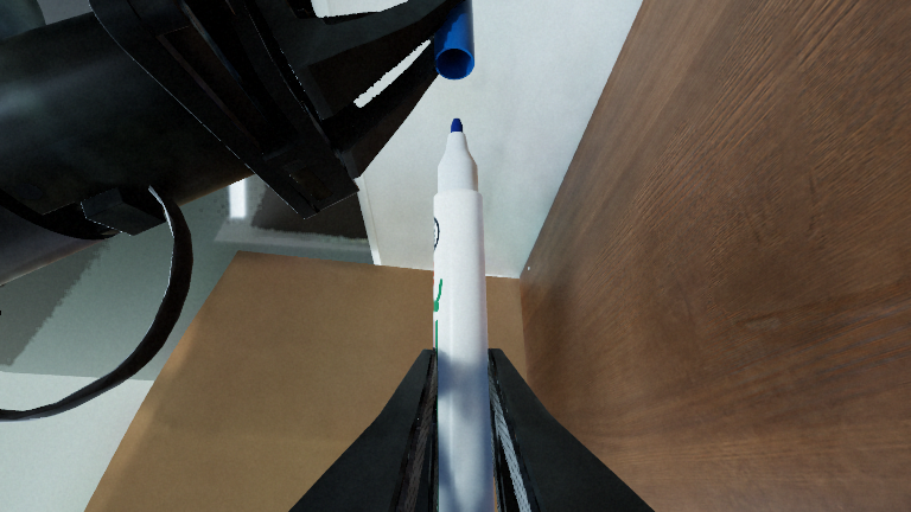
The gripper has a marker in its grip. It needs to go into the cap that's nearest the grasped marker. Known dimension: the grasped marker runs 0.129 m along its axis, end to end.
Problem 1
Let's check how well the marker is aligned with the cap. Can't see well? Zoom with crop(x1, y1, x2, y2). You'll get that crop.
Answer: crop(300, 0, 570, 270)
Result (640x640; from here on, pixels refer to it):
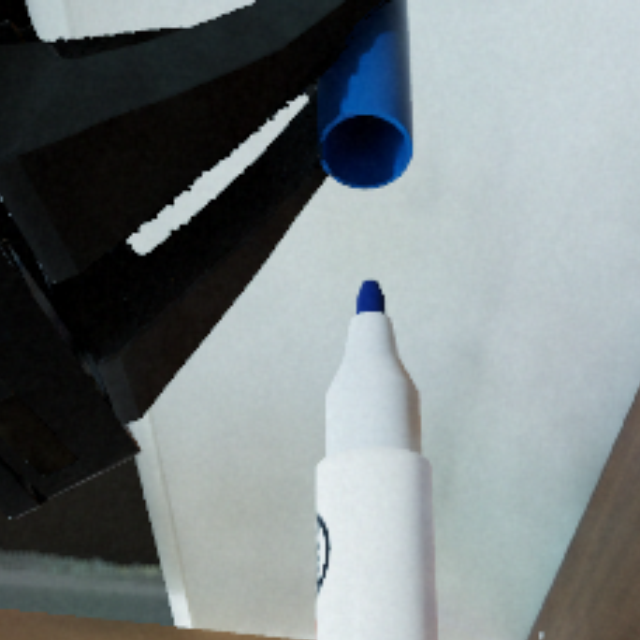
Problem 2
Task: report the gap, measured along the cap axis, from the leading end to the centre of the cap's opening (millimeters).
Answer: 30.0
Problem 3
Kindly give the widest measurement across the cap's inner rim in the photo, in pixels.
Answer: 84
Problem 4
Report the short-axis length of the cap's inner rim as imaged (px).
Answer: 70
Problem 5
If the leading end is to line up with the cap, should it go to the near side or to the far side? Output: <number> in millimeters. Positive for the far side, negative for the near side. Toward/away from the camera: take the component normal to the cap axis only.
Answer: 7.4
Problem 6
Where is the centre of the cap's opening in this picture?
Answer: [365, 152]
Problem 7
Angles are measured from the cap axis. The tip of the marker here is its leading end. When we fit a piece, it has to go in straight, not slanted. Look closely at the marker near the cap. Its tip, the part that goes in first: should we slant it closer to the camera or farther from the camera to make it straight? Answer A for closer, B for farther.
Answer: B
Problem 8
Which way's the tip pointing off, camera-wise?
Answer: Toward the camera.
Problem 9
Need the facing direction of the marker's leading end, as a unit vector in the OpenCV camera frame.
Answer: [-0.02, -0.98, 0.18]
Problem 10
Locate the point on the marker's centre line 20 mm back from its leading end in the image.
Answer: [372, 414]
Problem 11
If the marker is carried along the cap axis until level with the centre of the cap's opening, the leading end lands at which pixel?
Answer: [369, 111]
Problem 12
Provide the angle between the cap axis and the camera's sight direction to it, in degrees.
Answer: 43.9
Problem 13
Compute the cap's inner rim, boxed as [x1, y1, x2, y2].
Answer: [323, 115, 407, 185]
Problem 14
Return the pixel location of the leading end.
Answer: [370, 280]
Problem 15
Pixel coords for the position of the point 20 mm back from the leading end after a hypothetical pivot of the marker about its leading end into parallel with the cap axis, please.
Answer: [370, 407]
